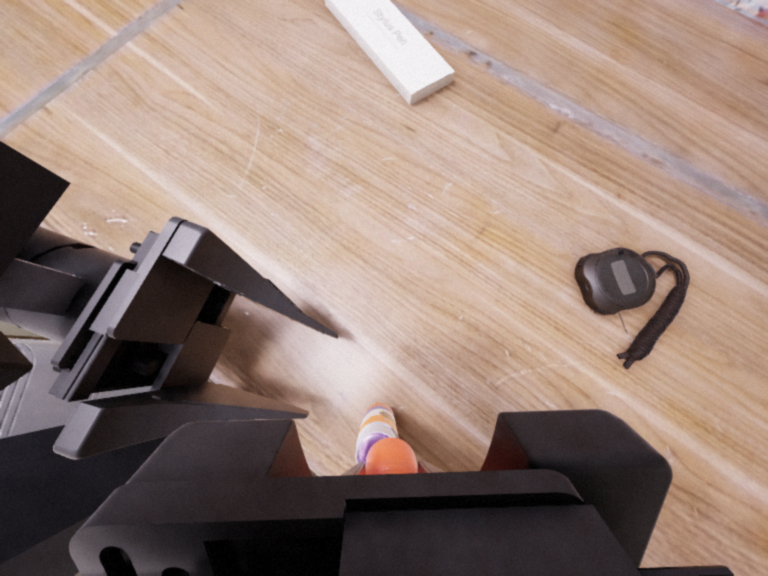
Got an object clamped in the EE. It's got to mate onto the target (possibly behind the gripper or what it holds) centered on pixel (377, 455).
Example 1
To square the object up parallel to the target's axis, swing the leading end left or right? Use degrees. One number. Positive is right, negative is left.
-0.3
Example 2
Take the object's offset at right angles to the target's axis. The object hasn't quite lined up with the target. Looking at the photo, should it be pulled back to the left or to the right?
It should be pulled back to the left.
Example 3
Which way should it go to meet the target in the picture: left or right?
Left
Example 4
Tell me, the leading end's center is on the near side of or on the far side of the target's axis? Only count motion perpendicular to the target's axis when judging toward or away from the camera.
Far side
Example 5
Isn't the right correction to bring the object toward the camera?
Yes
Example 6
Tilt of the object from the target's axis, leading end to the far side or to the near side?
Near side
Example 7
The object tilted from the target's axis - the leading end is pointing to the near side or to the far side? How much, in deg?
Near side, 12.8°
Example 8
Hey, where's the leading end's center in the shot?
(390, 462)
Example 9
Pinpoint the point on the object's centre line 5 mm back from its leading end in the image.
(391, 468)
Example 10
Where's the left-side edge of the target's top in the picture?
(355, 455)
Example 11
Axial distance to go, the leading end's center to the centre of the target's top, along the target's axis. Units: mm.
4.7 mm
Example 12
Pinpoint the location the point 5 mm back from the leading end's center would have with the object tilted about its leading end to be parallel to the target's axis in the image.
(391, 465)
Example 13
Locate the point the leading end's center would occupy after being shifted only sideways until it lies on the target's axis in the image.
(377, 458)
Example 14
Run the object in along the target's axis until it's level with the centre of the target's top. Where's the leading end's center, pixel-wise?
(390, 459)
